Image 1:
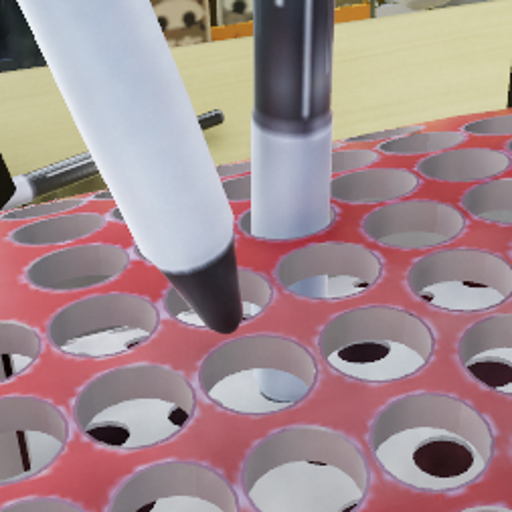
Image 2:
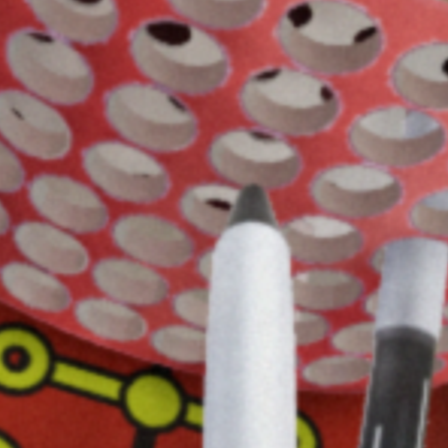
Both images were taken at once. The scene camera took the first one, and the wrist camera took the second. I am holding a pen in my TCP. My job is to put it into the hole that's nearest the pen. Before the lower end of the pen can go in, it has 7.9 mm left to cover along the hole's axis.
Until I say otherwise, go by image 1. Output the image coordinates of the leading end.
(228, 327)
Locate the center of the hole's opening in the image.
(259, 373)
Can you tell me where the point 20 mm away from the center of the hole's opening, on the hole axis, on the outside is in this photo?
(252, 229)
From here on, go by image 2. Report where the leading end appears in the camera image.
(252, 190)
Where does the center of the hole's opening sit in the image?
(253, 159)
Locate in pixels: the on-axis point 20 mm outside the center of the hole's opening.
(230, 271)
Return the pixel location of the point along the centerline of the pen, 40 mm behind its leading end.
(249, 408)
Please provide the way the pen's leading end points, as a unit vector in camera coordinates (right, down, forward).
[0.04, -0.74, 0.67]
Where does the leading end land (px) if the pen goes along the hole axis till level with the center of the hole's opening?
(260, 147)
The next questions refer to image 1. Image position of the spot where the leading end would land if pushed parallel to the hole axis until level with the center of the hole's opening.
(232, 380)
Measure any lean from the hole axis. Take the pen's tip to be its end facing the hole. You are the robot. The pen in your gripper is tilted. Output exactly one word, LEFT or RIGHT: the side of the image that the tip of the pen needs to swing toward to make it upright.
LEFT
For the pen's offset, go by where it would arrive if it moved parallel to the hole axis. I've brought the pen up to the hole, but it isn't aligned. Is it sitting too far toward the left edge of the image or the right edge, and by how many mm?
The left edge, 3.1 mm
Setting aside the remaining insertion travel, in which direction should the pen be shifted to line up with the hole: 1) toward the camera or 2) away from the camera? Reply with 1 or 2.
2
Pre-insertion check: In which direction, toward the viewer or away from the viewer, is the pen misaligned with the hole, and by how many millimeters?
Toward the viewer, 0.9 mm
